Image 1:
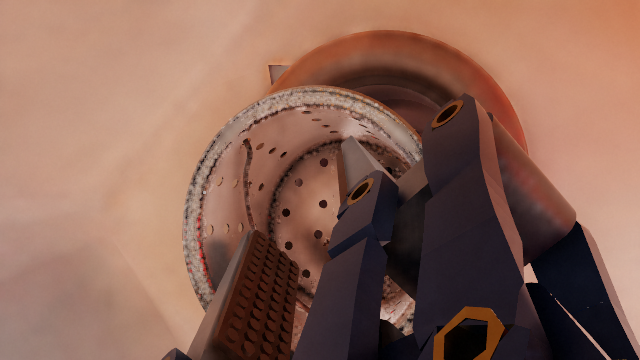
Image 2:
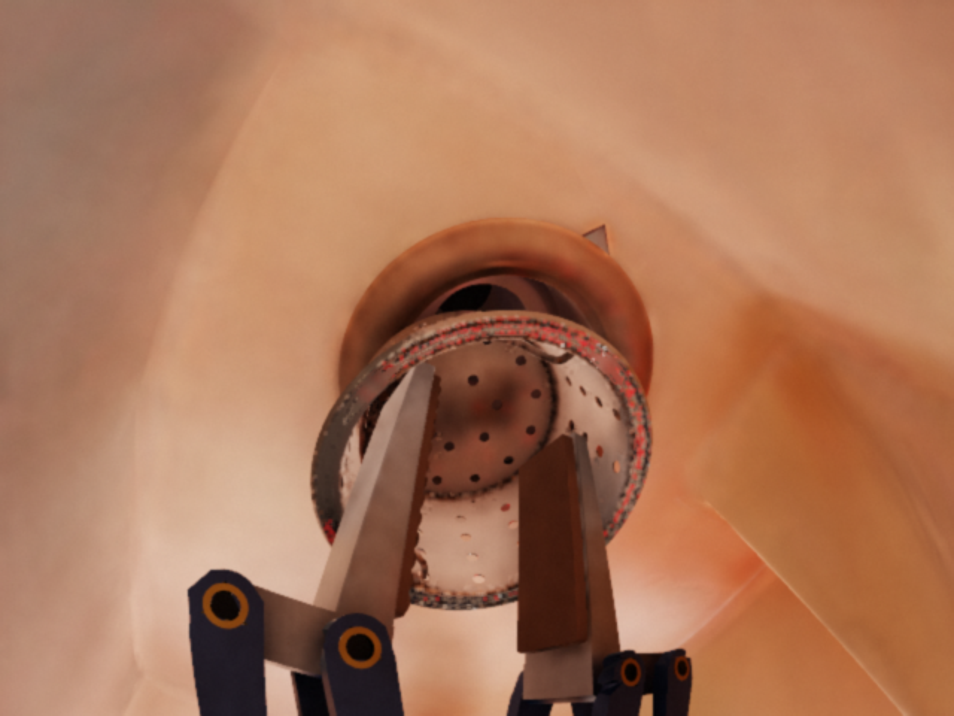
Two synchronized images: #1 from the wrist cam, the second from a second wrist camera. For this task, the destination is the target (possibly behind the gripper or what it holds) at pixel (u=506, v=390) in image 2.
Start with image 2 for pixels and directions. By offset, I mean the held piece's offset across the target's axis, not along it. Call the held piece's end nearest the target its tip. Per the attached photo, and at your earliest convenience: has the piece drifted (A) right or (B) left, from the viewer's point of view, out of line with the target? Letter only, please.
B
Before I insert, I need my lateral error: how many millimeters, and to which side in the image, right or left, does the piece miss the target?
16 mm, left
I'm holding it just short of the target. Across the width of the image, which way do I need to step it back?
To the right.
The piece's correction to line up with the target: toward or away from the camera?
Away
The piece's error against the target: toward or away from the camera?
Toward
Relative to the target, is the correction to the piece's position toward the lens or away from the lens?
Away from the lens
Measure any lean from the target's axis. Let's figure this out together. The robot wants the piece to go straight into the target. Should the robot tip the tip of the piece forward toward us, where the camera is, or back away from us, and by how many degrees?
Forward toward us, 2 degrees.
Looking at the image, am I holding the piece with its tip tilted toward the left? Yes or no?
Yes
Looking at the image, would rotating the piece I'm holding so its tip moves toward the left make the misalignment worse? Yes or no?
Yes
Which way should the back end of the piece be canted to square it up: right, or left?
It should be canted left.
